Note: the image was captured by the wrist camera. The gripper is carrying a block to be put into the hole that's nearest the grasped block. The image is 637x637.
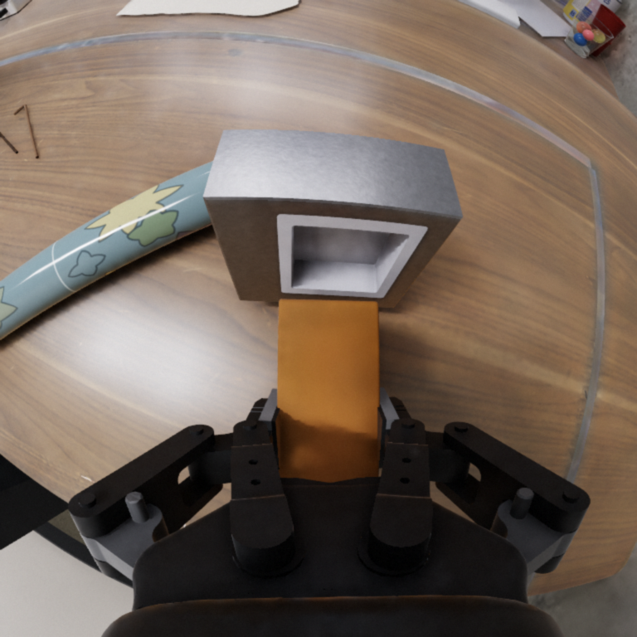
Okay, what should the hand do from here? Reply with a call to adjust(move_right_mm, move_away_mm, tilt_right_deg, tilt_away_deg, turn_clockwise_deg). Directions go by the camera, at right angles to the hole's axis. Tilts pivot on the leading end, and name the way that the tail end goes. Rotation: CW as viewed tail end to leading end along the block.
adjust(6.5, -18.6, 1, -10, 6)

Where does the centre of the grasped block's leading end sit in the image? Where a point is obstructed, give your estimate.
(328, 311)

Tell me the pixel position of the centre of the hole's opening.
(342, 264)

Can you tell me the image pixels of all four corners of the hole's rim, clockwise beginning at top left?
(291, 225), (410, 235), (376, 292), (291, 288)

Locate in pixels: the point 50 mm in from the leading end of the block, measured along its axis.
(325, 413)

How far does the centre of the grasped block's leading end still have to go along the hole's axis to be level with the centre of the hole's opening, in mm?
15.6 mm

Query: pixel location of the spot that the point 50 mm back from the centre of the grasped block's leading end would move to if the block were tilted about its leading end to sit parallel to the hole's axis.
(326, 414)

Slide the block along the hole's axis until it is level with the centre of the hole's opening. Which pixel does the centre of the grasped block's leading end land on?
(328, 282)

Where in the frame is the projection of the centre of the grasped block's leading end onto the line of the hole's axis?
(342, 296)
